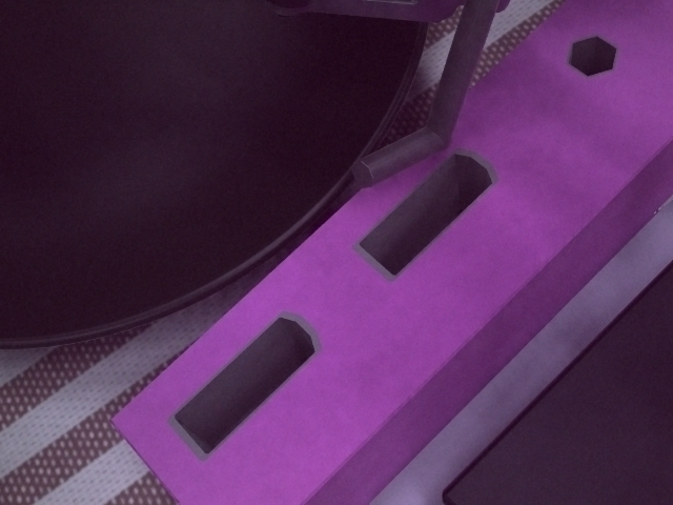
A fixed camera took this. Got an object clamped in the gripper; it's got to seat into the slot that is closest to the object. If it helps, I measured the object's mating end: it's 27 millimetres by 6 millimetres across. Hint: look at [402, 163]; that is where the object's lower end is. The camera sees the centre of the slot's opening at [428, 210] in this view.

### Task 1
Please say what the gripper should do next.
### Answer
Tilt the object's top 22 deg to the left and 17 deg nearer to the camera, pivoting on its lower end. Shift the object 4 mm to the right and 8 mm nearer to the camera. Then guide it straight in.
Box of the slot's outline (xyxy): [361, 154, 490, 275]
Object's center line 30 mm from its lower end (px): [437, 48]
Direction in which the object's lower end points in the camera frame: [-0.18, 0.68, 0.71]
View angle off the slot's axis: 28 deg
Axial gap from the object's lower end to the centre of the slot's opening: 9 mm
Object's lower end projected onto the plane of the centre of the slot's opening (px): [406, 183]
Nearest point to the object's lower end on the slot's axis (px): [424, 191]
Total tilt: 27 deg
